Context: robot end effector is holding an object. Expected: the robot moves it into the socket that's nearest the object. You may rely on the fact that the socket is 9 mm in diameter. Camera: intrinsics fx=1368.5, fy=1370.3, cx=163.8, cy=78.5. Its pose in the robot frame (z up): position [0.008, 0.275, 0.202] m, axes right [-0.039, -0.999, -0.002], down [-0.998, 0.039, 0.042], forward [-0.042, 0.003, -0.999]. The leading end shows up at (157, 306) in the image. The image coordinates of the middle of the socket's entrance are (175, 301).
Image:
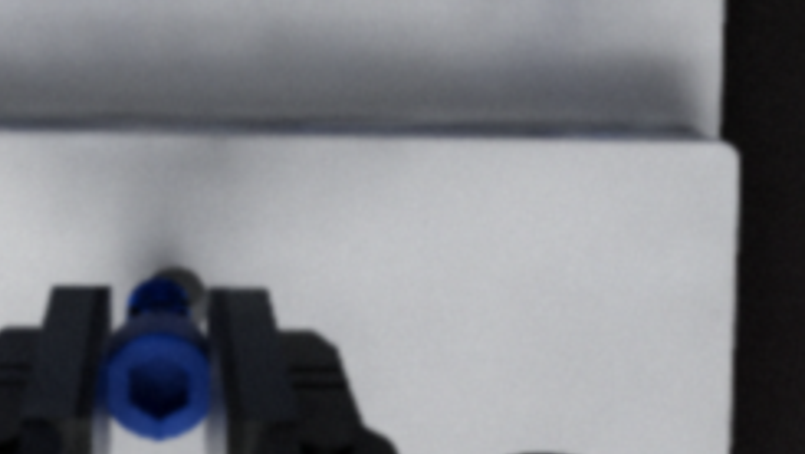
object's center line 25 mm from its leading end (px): (159, 377)
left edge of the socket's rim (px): (141, 301)
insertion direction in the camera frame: [0.00, -0.04, 1.00]
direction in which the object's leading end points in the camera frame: [-0.01, -0.16, 0.99]
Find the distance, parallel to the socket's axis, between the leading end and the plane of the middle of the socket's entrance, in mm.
Unclear from nearly end-on: about 0 to 9 mm. A look from the side would settle it.
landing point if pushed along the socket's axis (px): (158, 301)
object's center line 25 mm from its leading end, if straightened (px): (156, 352)
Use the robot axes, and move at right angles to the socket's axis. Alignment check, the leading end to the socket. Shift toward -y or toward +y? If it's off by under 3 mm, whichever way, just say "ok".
ok
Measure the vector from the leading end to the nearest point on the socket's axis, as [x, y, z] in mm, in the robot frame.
[-0.1, -2.4, 0.0]
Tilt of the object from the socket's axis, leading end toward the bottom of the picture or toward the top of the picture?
up
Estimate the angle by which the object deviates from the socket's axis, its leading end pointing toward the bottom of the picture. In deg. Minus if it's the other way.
-6.7
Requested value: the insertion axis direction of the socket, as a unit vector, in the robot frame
[0.00, 0.00, -1.00]
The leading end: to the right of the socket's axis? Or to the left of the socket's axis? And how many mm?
left, 2.4 mm
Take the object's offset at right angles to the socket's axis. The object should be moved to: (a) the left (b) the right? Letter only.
b
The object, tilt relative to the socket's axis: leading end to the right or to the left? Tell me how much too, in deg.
left, 0.7 degrees
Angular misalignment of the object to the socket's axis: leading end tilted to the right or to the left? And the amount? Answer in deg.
left, 0.7 degrees
